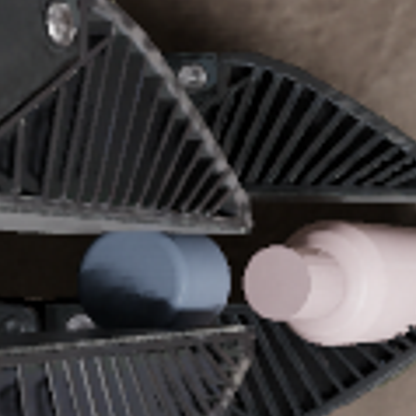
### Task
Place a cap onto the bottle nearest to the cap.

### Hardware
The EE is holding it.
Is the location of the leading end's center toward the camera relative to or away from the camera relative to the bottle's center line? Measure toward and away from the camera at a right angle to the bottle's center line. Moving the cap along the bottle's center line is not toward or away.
Away
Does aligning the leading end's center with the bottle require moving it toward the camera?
Yes
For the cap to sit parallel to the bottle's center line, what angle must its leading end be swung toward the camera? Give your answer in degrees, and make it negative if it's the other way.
+9
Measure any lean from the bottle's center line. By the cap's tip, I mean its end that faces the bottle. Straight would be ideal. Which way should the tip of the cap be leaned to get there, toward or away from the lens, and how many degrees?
Toward the lens, 9°
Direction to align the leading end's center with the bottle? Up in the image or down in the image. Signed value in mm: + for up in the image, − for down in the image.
-0.3
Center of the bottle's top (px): (276, 283)
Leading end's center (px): (180, 280)
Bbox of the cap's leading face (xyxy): [128, 226, 232, 334]
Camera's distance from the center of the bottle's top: 22.9 cm
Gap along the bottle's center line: 21.7 mm
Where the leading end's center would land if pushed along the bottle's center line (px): (262, 281)
